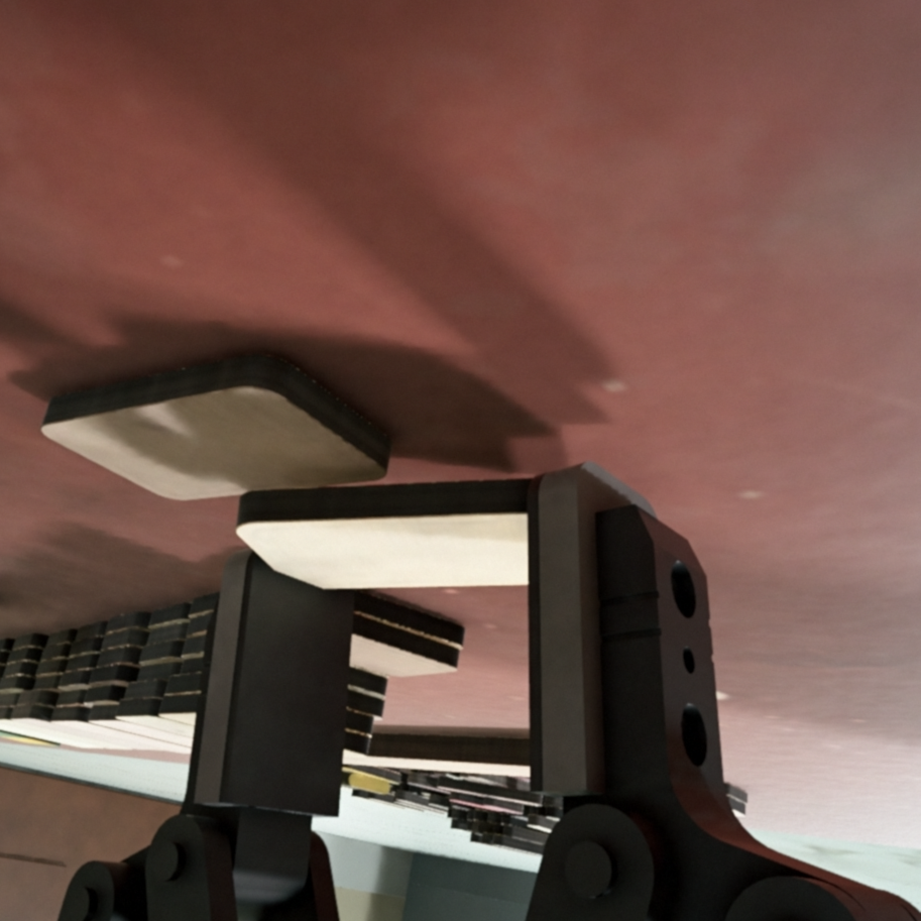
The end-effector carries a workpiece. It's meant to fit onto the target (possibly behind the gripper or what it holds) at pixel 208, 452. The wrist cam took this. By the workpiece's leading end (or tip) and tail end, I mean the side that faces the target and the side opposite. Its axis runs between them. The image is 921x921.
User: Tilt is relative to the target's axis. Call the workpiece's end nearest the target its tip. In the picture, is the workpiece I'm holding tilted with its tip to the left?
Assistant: Yes
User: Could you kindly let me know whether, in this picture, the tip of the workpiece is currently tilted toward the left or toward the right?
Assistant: The tip is tilted toward the left.
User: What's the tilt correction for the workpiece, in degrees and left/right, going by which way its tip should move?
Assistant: 7.0° right
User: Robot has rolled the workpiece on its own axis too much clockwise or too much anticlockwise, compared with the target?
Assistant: clockwise
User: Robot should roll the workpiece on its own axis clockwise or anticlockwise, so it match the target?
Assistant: anticlockwise
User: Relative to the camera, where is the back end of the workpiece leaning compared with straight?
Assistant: Toward the camera
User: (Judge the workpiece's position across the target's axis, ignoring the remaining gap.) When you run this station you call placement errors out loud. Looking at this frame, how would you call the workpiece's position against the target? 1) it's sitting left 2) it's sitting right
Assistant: 2
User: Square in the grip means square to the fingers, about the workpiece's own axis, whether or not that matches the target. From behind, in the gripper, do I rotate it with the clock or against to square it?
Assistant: against
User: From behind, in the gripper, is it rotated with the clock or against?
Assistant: with
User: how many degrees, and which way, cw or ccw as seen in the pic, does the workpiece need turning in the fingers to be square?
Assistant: 26.6° ccw
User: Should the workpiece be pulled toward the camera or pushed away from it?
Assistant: pushed
